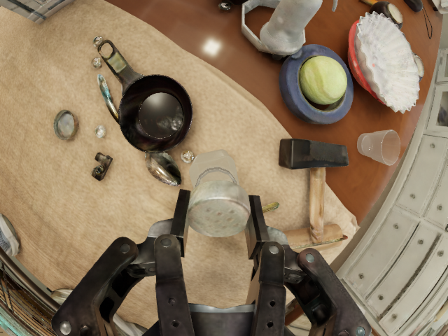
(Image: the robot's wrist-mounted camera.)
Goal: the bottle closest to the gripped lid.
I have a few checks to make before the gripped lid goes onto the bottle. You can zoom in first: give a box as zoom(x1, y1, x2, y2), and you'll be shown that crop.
zoom(180, 140, 290, 250)
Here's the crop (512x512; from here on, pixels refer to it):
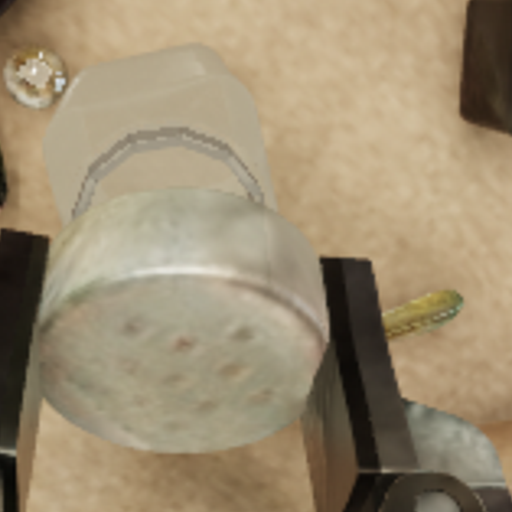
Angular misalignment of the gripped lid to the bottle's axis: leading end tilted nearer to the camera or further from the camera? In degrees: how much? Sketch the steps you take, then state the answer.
Leading end at [179, 289]
10 mm back along its center line: [179, 342]
If it were straight, that would be at [184, 316]
The difference has a component of 28.0 px further from the camera
At about 6.77 px/mm, that's 28.0 / 6.77 = 4.1 mm
Its back end leans asin(4.1 / 10) = 24° that way, so its leading end points nearer to the camera
So: 24 degrees nearer
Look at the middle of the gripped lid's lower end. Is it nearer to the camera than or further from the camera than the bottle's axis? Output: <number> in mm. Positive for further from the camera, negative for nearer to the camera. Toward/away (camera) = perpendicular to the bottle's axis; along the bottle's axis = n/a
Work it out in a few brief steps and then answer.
Leading end at [179, 289], bottle at [170, 232]
Gap along the axis ≈ 32.2 mm
Pushed straight on, it lands at [170, 224]
Its miss has a component of 8.4 px nearer to the camera
Scale that way ≈ 5.4 px/mm
Offset = 8.4 / 5.4 = 1.6 mm
So: -1.6
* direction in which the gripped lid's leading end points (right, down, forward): [-0.02, -0.59, 0.80]
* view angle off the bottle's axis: 18 degrees
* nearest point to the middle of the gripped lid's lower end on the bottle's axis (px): [180, 299]
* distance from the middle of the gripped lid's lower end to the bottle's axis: 1.6 mm
